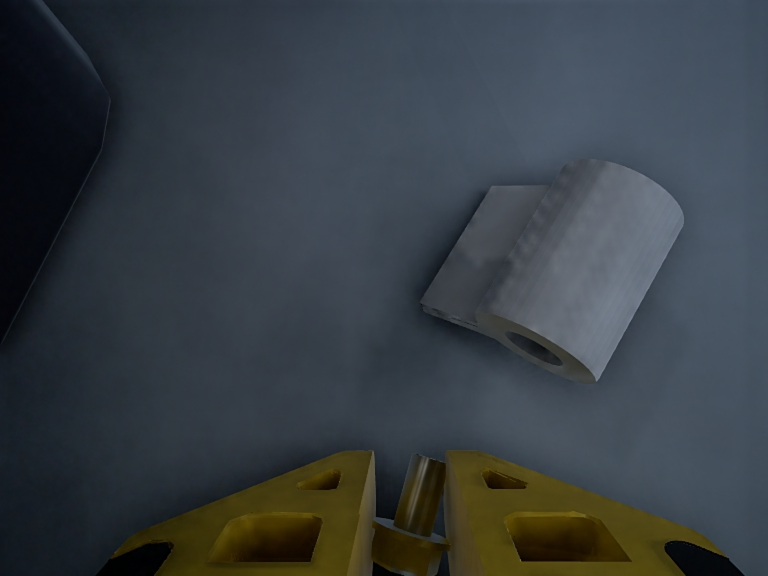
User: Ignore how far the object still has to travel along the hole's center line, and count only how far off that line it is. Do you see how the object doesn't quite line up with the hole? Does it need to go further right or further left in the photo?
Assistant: It needs to go further right.

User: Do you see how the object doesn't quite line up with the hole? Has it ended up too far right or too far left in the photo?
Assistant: It's ended up too far left.

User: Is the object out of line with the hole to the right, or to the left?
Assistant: left

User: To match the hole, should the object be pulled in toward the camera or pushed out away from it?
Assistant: Pulled in

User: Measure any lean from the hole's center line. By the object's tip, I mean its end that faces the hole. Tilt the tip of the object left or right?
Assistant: Right

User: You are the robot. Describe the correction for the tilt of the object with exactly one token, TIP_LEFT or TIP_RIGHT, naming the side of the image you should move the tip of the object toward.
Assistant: TIP_RIGHT

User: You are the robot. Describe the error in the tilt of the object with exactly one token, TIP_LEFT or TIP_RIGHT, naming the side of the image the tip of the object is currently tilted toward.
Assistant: TIP_LEFT
